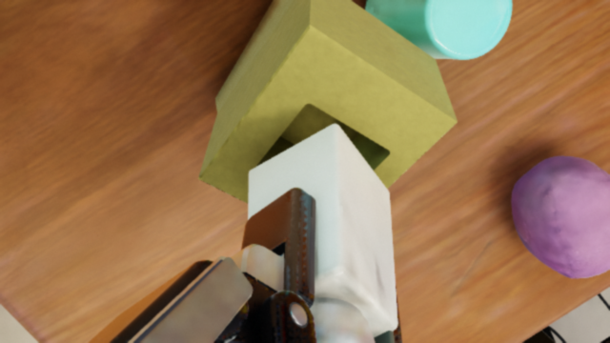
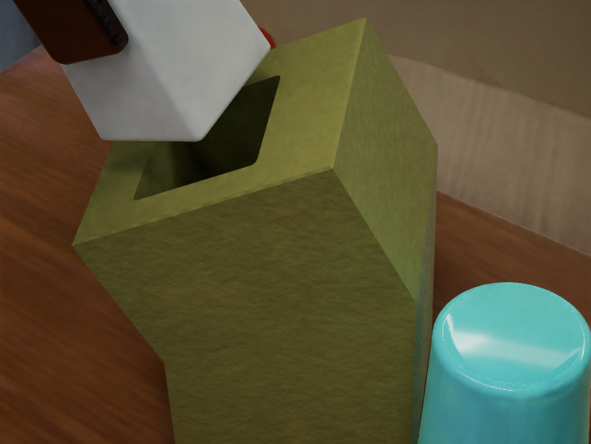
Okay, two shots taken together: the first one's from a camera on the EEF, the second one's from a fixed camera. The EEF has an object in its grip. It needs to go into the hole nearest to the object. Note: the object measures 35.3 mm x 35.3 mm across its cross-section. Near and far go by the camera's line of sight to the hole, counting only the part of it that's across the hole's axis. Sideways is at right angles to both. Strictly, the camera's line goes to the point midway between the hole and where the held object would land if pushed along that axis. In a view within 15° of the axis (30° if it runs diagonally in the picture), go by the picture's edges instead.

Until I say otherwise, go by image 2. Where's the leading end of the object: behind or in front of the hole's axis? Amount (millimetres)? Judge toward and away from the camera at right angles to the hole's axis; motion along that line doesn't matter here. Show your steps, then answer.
Image 2: leading end at (187, 95), hole at (207, 136)
Image 1: leading end at (319, 181), hole at (320, 161)
Let g be the gap along the axis, d the offset away from image 2's camera, and s the offset to the right in image 2
s ≈ 1.6 mm
In image 2 it looks 11.5 mm out along the axis: 0.88 g + 0.47 d = 11.5
In image 1 it looks -0.2 mm across the axis (right is positive): -1.0 d + 0.06 s = -0.2
Solving: g = 12.9 mm, d = 0.3 mm
Answer: 0.3 mm behind
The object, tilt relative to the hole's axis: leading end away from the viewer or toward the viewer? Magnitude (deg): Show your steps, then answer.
If it were straight, the object would be seen about 63° from end-on
It's seen about 62° from end-on
Its tail end leans 63 - 62 = 1° toward the viewer, so its leading end points away from the viewer
Answer: 1° away
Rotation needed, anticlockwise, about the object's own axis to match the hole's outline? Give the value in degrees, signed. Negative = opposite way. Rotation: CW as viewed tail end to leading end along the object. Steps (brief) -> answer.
Across its leading end, its midline runs from (149, 143) to (222, 49)
Matched to the hole, that would run from (171, 139) to (201, 53)
So it's rolled about 22° clockwise
Answer: 22
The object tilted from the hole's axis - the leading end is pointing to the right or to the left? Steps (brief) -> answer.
Leading end at (187, 95)
20 mm back along its center line: (148, 32)
If it were straight, that would be at (145, 33)
The difference has a component of 2.5 px to the right
At about 4.13 px/mm, that's 2.5 / 4.13 = 0.6 mm
Its tail end leans asin(0.6 / 20) = 2° that way, so its leading end points to the left
Answer: Left
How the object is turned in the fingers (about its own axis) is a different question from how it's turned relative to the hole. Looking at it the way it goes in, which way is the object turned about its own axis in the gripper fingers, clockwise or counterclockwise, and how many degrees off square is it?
9° clockwise
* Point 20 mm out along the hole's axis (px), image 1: (320, 199)
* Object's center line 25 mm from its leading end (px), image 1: (321, 233)
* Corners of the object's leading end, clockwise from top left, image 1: (246, 170), (336, 120), (390, 192), (306, 233)
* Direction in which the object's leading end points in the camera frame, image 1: [0.01, -0.61, 0.79]
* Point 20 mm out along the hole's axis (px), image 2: (167, 77)
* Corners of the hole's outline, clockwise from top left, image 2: (164, 112), (281, 73), (255, 163), (131, 201)
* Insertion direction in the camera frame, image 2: [0.46, 0.70, 0.55]
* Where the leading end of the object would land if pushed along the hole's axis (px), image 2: (212, 132)
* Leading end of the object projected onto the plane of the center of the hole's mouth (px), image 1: (320, 158)
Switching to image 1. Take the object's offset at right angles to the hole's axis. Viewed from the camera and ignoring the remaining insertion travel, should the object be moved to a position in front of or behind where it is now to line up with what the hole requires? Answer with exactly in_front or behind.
behind
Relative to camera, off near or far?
Near
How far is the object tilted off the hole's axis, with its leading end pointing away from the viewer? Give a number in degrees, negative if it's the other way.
2
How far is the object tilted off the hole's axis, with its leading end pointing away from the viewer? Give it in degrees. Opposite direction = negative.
2
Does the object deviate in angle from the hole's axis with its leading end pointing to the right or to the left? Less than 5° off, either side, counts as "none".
none
